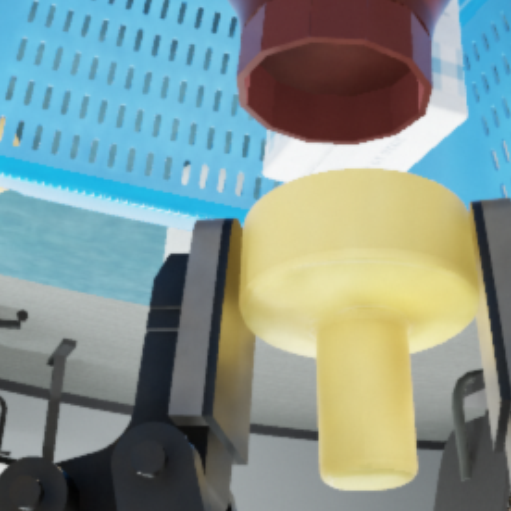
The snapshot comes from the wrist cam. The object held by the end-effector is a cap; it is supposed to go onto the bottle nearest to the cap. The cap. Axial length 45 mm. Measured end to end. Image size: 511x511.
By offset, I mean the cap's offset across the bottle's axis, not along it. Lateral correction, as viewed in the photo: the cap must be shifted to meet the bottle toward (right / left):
Left

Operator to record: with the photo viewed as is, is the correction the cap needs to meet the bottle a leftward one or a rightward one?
Leftward

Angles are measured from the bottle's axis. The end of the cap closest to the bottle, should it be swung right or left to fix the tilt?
It should be swung right.

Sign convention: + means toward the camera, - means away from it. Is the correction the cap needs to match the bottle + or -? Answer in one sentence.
The correction is +.

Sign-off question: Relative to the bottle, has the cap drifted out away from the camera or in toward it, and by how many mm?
Out away from the camera, 13.5 mm

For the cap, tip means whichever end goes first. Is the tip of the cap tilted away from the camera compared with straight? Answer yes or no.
yes
